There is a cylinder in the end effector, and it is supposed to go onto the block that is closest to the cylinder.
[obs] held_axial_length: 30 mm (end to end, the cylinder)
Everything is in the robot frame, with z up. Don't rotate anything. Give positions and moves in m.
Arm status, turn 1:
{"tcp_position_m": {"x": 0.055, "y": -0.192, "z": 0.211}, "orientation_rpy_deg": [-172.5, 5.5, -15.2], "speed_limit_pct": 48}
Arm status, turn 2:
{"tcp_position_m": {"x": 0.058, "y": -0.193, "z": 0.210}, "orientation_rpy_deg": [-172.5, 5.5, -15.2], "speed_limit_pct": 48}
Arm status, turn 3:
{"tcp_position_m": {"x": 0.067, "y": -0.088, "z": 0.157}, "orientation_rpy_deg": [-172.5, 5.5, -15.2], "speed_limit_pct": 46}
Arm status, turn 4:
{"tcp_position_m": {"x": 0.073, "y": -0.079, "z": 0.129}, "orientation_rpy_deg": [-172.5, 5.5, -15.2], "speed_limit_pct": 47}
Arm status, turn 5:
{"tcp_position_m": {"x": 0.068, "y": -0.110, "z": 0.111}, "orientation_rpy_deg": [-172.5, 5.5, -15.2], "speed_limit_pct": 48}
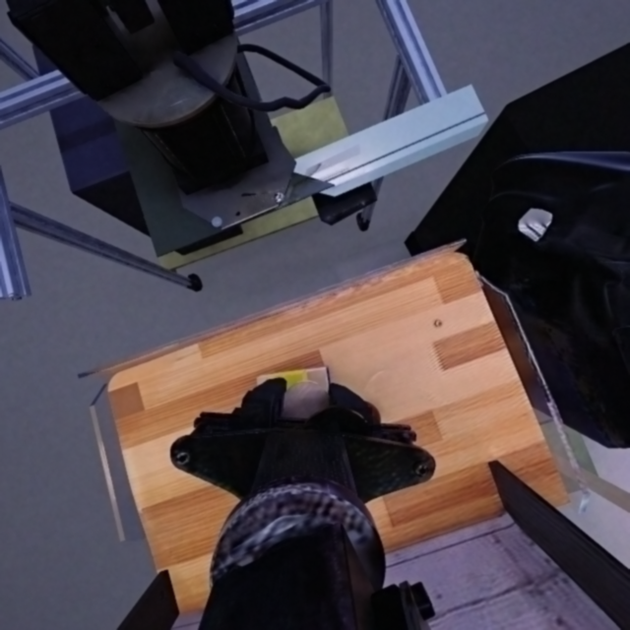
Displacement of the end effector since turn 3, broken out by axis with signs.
{"x": 0.001, "y": -0.022, "z": -0.046}
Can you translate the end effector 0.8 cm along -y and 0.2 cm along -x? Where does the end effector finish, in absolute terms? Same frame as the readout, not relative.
{"x": 0.066, "y": -0.118, "z": 0.111}
